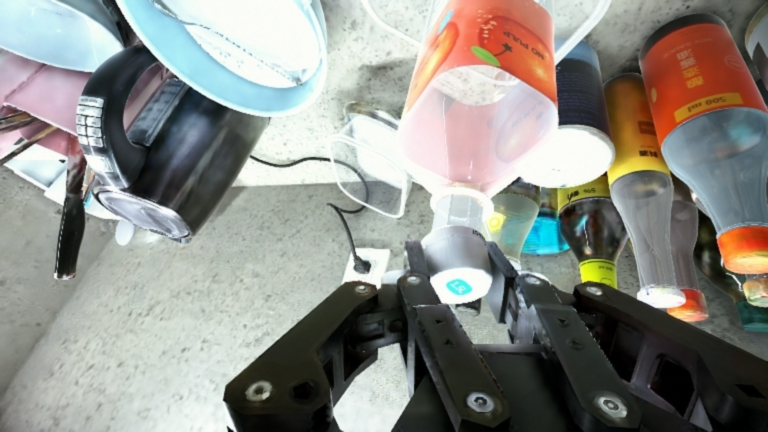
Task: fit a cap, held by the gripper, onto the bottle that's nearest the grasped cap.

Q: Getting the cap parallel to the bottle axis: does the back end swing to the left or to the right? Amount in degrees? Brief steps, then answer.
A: Leading end at (452, 247)
20 mm back along its center line: (458, 283)
If it were straight, that would be at (446, 286)
The difference has a component of 11.1 px to the right
At about 2.33 px/mm, that's 11.1 / 2.33 = 4.8 mm
Its back end leans asin(4.8 / 20) = 14° that way, so its leading end points to the left
Answer: 14° left

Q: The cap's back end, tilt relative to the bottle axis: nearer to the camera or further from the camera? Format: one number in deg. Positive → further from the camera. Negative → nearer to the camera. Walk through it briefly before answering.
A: If it were straight, the cap would be seen about 63° from end-on
It's seen about 52° from end-on
Its back end leans 63 - 52 = 11° nearer to the camera, so its leading end points further from the camera
Answer: -11

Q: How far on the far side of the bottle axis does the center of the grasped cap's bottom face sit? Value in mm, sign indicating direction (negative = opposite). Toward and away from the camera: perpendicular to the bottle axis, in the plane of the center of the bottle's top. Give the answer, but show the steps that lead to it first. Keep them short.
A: Leading end at (452, 247), bottle at (454, 238)
Gap along the axis ≈ 9.2 mm
Pushed straight on, it lands at (454, 230)
Its miss has a component of 7.5 px nearer to the camera
Scale that way ≈ 0.97 px/mm
Offset = 7.5 / 0.97 = 7.7 mm
Answer: -7.7
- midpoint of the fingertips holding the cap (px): (447, 259)
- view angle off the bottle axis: 62°
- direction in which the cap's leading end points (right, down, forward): [0.00, -0.72, 0.69]
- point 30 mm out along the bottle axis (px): (447, 294)
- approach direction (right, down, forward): [0.22, -0.84, 0.49]
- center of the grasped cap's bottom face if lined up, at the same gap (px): (452, 254)
